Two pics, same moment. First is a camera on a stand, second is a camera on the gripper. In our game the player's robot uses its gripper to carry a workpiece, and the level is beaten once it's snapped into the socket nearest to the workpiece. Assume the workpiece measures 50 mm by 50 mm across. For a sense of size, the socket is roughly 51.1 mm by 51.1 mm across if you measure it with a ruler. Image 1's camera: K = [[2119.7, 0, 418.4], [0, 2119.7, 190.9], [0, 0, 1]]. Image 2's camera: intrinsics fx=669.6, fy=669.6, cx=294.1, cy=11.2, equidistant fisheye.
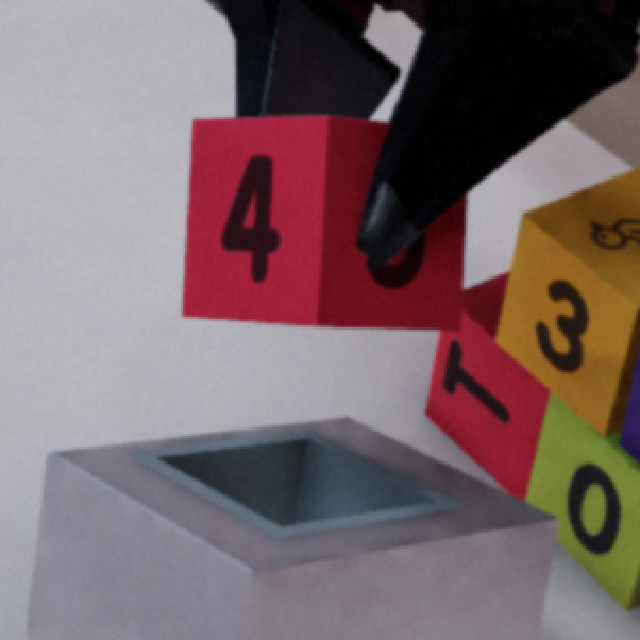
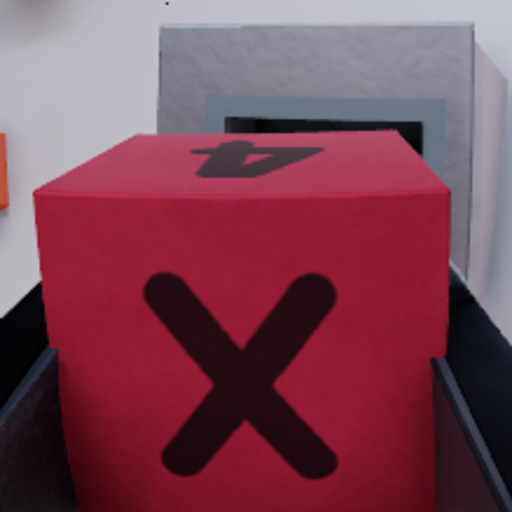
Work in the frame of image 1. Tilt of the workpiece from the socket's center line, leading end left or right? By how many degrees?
right, 5°
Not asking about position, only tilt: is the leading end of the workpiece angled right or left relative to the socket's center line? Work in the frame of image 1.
right
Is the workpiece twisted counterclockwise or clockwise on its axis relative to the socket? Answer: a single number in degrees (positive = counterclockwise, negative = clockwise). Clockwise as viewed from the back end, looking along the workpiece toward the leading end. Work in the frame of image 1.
2
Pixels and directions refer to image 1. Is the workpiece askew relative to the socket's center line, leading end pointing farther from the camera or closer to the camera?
closer
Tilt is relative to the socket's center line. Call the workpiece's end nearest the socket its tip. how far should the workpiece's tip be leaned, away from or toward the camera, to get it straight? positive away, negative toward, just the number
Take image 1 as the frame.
+13°
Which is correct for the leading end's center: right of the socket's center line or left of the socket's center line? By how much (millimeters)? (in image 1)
right, 0.7 mm
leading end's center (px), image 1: (321, 323)
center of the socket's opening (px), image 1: (295, 479)
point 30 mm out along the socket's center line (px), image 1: (312, 367)
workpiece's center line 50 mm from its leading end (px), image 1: (331, 125)
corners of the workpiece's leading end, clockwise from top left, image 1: (180, 316), (325, 321), (461, 330), (316, 326)
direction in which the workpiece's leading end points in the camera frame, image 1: [-0.05, 1.00, -0.04]
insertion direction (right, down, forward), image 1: [-0.15, 0.97, 0.18]
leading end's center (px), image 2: (268, 259)
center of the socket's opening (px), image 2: (318, 220)
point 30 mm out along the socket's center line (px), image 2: (287, 245)
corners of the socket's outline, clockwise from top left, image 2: (224, 116), (422, 121), (415, 321), (222, 304)
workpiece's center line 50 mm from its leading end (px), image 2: (243, 385)
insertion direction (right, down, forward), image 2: [0.25, 0.12, 0.96]
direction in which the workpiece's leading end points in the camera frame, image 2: [0.02, 0.04, 1.00]
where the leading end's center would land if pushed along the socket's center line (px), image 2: (315, 221)
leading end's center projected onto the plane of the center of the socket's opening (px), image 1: (298, 480)
